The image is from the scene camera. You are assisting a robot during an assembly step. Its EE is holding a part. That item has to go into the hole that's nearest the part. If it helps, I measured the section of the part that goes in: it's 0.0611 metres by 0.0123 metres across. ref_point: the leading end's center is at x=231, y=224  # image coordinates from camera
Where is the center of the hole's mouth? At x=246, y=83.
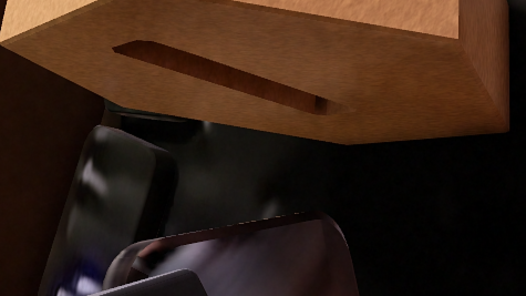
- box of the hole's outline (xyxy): [105, 37, 362, 116]
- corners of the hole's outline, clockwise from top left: x=105, y=49, x=144, y=37, x=362, y=111, x=319, y=116
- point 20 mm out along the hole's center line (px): x=236, y=173
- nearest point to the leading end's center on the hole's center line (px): x=231, y=224
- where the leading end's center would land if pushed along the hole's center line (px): x=246, y=83

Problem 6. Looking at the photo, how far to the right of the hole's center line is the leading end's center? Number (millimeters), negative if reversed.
0

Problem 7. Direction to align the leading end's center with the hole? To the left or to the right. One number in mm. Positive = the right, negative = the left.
0

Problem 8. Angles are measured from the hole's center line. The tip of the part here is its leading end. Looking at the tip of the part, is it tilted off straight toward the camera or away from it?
Toward

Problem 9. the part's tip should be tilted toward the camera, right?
no

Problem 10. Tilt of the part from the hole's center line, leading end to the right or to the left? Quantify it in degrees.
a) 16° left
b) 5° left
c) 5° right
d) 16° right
a

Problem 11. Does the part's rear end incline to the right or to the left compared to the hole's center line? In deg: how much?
right, 16°
